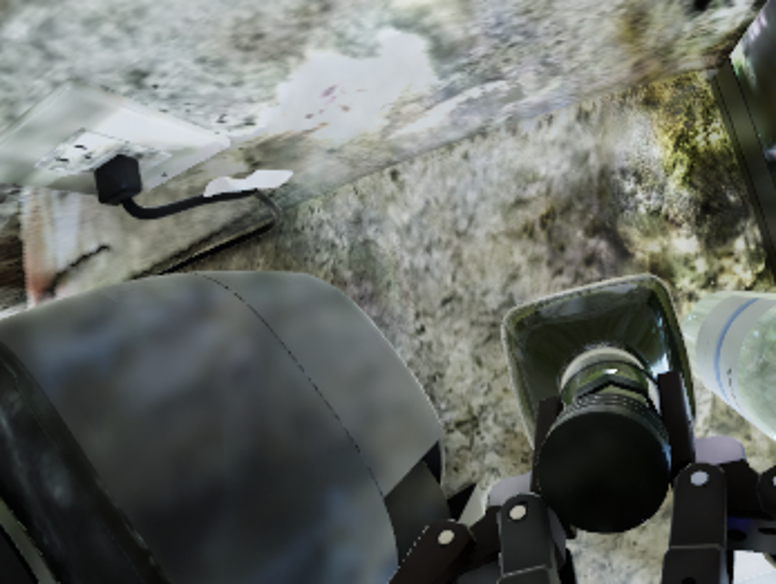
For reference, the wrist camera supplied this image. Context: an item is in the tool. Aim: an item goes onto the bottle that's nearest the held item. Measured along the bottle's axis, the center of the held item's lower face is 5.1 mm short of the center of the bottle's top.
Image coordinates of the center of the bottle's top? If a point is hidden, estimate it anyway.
x=614, y=428
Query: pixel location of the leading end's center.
x=609, y=449
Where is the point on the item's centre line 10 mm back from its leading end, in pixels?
x=605, y=465
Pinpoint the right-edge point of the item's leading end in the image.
x=670, y=451
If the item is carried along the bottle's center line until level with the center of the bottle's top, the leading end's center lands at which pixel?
x=608, y=444
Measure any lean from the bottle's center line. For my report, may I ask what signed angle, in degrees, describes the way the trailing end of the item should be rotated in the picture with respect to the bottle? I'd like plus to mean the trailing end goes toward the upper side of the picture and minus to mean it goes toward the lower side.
+6°
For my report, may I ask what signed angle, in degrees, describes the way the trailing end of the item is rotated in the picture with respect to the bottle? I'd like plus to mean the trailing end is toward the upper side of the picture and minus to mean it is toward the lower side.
-6°
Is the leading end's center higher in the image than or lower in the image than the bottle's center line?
lower
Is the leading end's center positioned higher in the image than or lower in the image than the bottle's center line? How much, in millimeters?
4.4 mm lower
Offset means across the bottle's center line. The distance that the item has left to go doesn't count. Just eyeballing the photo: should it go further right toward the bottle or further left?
It should go further right.
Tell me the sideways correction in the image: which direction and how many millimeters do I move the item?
Right, 1.8 mm
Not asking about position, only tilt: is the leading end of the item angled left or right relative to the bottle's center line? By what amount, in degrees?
8 degrees right
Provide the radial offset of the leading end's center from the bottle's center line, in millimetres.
4.7
